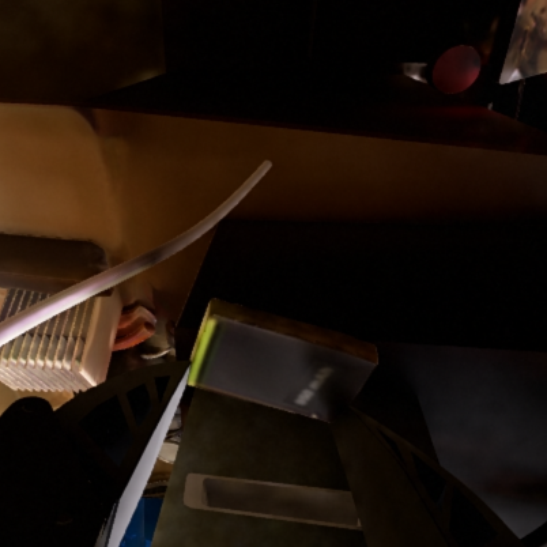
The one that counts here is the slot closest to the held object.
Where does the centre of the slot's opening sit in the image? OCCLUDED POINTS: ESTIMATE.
(280, 500)
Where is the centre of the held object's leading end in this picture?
(261, 399)
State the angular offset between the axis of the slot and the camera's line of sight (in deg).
27.7 degrees
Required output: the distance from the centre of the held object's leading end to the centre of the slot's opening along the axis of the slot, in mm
36.7 mm
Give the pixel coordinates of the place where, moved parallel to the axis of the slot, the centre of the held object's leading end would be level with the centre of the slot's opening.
(263, 459)
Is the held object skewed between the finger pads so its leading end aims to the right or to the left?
Right
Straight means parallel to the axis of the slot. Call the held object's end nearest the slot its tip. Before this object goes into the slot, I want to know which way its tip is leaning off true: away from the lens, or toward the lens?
Away from the lens
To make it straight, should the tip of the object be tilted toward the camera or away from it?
The tip should be tilted 3.8° toward the camera.
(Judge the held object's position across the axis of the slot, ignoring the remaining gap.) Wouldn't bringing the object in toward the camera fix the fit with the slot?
Yes
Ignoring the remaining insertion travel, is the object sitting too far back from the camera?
Yes.
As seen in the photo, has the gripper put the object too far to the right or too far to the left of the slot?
It has put it too far to the left.
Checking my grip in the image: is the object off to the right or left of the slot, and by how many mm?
Left, 6.5 mm
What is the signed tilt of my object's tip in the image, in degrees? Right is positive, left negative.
-15.1°
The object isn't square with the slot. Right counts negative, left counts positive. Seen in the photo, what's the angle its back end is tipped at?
-15.1°
